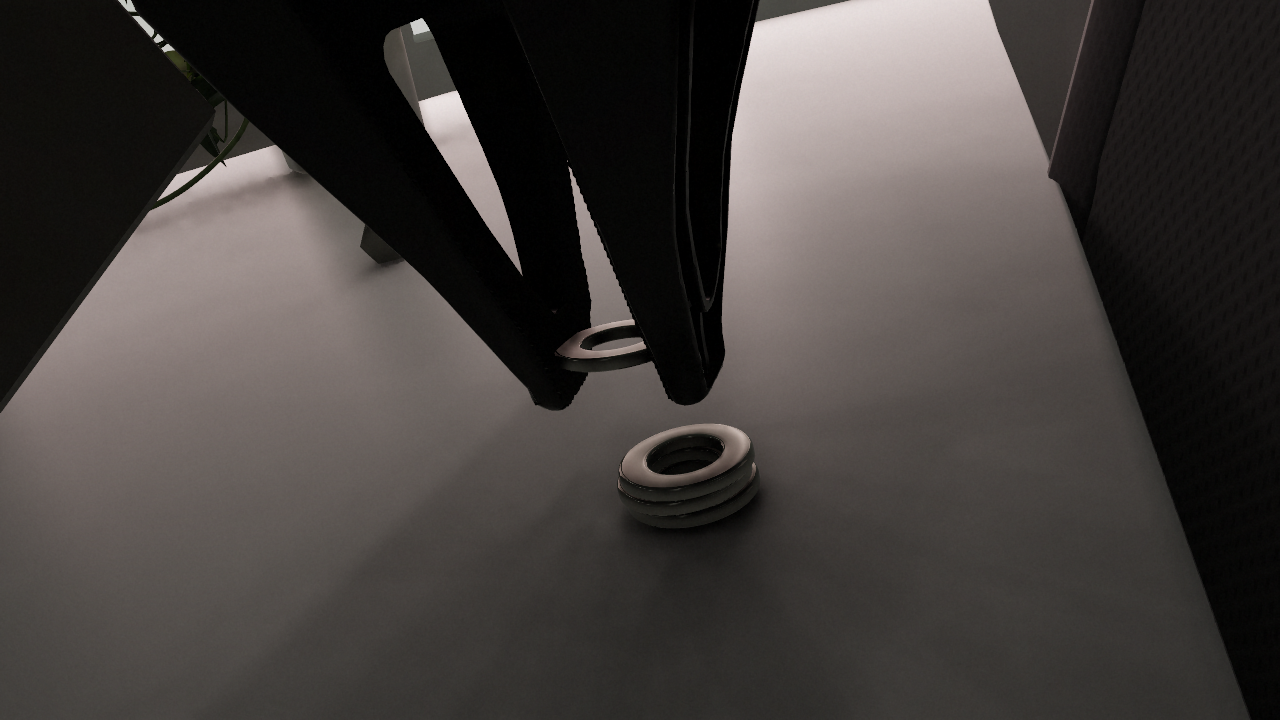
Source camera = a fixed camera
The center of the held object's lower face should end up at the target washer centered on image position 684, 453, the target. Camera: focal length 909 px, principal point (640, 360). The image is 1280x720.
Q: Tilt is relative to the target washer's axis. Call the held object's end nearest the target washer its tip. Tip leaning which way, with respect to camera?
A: Toward the camera.
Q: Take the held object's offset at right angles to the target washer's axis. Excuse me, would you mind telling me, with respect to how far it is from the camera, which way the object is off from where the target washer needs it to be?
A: Too far from the camera
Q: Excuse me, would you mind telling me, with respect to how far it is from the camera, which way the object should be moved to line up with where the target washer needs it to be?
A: Nearer the camera
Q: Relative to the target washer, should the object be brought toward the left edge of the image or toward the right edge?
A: It should be brought toward the right edge.
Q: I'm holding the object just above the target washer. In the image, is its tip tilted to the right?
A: No
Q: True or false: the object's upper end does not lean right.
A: false
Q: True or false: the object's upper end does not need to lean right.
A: true
